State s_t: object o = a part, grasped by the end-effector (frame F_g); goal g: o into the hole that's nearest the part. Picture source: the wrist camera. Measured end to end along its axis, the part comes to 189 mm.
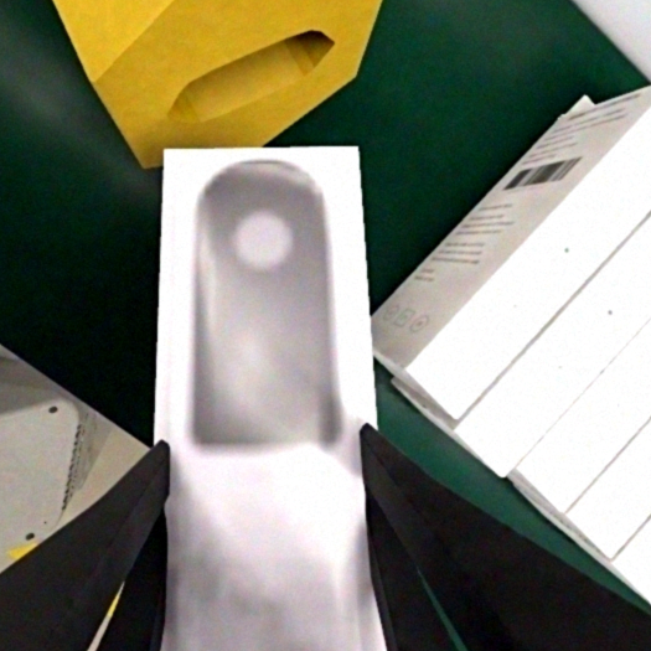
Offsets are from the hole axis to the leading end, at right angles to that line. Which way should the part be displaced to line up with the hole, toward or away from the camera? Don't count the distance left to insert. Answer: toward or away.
away
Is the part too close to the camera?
Yes.
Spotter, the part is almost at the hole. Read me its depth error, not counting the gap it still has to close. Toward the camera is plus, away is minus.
+6.8 mm
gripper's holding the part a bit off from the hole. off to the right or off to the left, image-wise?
to the left
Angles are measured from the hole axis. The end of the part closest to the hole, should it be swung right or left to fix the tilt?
It should be swung left.
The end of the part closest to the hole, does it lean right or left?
It leans right.
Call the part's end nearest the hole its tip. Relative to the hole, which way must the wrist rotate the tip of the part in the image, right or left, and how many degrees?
Left, 24 degrees
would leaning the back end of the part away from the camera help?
yes
